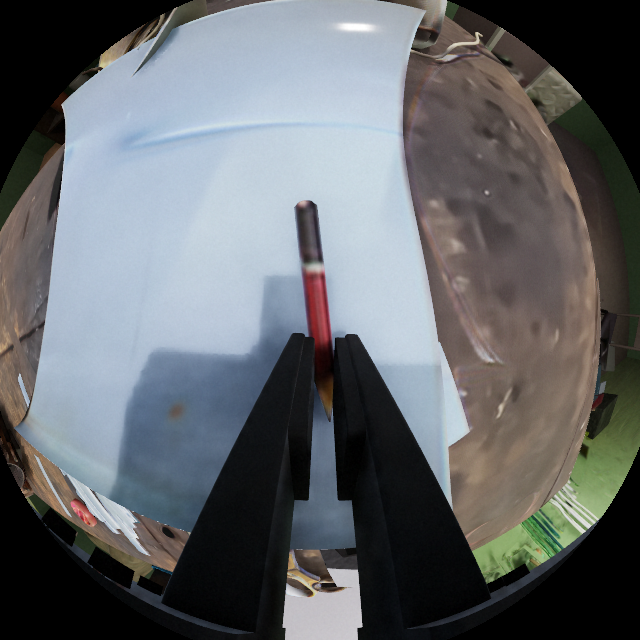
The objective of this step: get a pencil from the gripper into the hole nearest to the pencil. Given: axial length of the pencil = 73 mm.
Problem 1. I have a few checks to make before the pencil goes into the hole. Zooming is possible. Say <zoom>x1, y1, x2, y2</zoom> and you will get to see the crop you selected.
<zoom>180, 270, 470, 560</zoom>
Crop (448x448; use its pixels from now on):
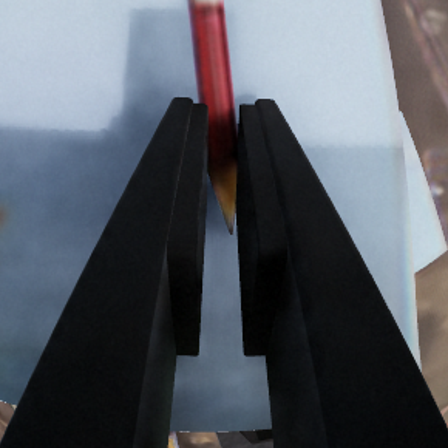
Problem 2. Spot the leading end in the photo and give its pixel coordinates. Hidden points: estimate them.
(231, 234)
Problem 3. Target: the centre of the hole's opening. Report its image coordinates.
(261, 427)
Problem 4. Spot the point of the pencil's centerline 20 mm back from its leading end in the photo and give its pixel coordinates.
(221, 150)
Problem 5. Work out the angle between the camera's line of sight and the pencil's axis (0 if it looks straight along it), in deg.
60
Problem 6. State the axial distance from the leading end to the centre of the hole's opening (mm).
78
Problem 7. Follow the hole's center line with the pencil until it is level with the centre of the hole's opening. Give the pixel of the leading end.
(278, 418)
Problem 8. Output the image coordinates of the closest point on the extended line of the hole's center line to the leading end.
(205, 245)
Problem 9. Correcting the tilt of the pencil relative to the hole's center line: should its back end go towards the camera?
no
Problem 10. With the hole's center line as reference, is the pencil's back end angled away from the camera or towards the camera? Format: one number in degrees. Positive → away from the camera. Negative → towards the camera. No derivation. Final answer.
-2
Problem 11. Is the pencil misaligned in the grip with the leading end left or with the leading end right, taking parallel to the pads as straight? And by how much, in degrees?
8 deg right
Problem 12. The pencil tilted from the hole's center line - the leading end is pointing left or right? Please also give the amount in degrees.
6 deg left
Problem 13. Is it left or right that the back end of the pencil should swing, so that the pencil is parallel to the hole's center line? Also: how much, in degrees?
6 deg left
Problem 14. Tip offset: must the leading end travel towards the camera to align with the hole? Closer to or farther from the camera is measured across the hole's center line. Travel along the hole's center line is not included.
yes
